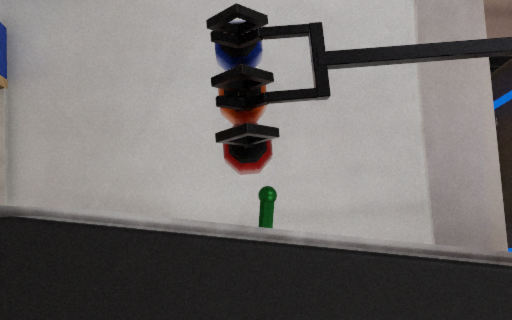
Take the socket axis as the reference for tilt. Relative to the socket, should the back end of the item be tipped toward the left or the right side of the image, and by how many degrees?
Toward the right side, 9 degrees
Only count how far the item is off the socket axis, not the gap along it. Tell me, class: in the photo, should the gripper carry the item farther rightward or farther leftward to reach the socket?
It should carry it farther leftward.
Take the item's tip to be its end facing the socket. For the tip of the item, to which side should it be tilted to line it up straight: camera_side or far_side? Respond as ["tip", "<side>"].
["tip", "far_side"]
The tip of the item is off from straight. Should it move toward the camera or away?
away
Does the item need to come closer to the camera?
No.
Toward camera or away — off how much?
2.3 mm toward the camera.
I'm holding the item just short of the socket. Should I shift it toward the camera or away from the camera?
I should shift it away from the camera.
